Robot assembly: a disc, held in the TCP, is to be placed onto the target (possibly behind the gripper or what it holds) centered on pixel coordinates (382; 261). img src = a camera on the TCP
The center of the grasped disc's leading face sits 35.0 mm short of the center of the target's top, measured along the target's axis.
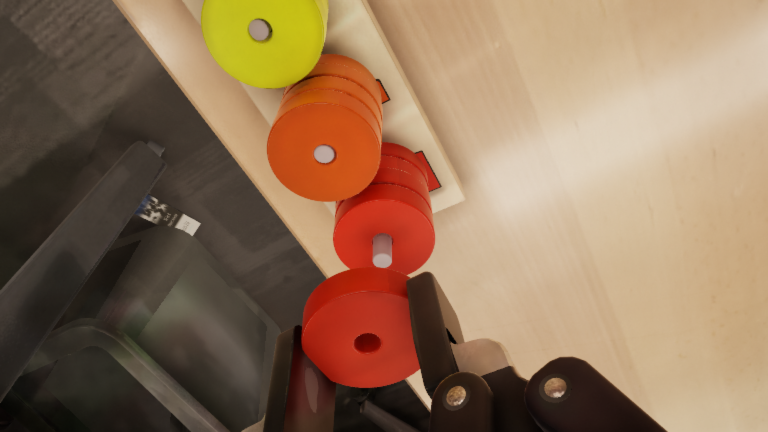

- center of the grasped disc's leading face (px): (368, 316)
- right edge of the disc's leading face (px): (432, 314)
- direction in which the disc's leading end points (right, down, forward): [-0.06, -0.54, 0.84]
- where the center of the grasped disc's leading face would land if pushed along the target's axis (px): (370, 241)
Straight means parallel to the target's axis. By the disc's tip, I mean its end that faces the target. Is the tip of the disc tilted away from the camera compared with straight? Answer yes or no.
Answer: yes
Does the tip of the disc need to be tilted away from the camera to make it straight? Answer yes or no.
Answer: no
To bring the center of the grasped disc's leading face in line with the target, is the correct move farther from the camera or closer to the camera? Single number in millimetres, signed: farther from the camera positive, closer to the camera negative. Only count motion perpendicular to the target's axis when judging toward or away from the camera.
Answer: 8.7
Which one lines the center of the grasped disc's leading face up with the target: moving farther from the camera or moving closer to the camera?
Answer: farther
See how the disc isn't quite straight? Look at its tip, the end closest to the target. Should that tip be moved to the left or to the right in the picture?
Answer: Right
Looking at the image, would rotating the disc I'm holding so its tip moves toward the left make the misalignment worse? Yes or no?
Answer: Yes
